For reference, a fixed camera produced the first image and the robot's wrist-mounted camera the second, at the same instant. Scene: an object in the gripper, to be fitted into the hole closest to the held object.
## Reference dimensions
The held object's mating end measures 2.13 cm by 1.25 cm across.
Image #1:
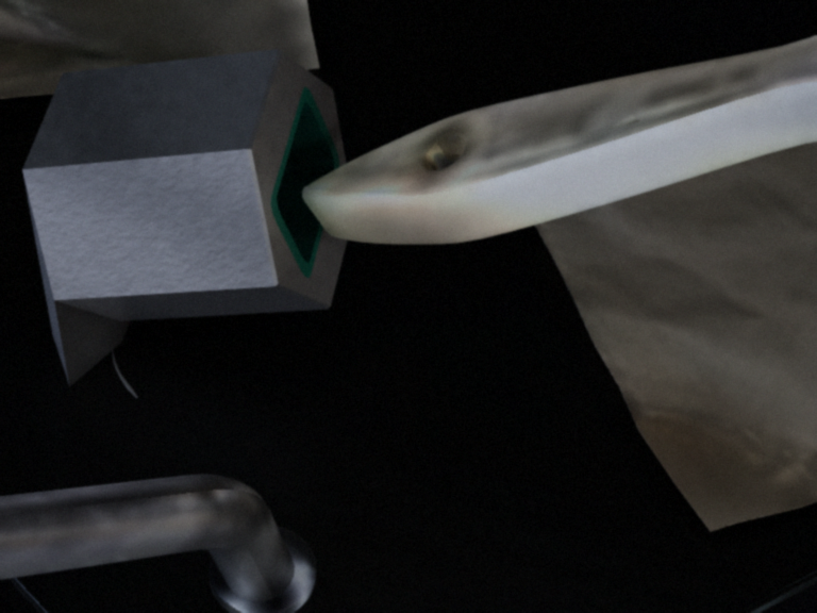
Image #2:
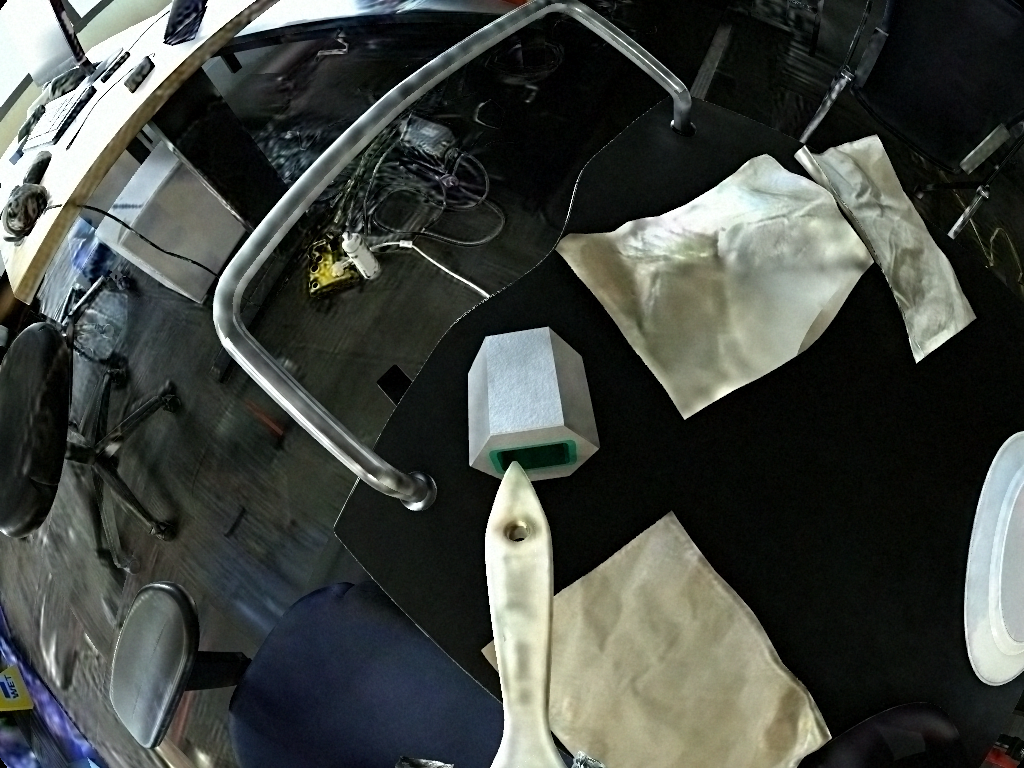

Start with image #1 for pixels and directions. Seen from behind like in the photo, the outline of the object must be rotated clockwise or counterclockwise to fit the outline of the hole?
counterclockwise
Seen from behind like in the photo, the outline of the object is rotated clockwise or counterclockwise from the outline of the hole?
clockwise
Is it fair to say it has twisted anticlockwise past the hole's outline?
No
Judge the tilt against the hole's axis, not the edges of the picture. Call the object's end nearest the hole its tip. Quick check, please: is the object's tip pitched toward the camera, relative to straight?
No
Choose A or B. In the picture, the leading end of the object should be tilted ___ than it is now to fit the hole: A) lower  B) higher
B
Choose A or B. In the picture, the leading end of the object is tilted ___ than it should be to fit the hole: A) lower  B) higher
A
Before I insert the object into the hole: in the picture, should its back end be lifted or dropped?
Dropped
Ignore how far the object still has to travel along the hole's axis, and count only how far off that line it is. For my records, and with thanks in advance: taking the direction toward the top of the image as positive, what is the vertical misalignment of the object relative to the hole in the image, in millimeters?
-6 mm
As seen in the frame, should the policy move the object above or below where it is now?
Above
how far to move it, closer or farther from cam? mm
farther, 5 mm
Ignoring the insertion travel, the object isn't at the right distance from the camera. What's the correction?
Move it farther from the camera.
